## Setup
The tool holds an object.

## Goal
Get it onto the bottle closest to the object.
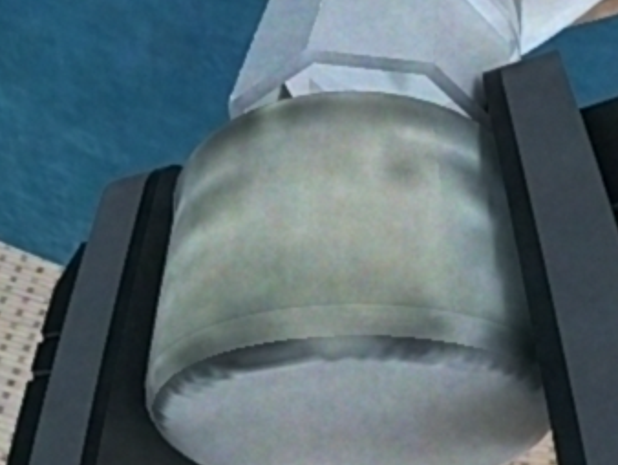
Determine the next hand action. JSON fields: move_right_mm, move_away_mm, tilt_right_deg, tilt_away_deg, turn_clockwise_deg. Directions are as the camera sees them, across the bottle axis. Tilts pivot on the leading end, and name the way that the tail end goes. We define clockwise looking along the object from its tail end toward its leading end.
{"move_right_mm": 0.1, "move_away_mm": -4.4, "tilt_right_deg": -8, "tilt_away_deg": 1, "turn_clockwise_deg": 0}
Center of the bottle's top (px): (365, 160)
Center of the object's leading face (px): (353, 221)
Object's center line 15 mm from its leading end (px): (355, 368)
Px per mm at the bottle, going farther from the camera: 7.5
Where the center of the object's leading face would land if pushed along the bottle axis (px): (358, 191)
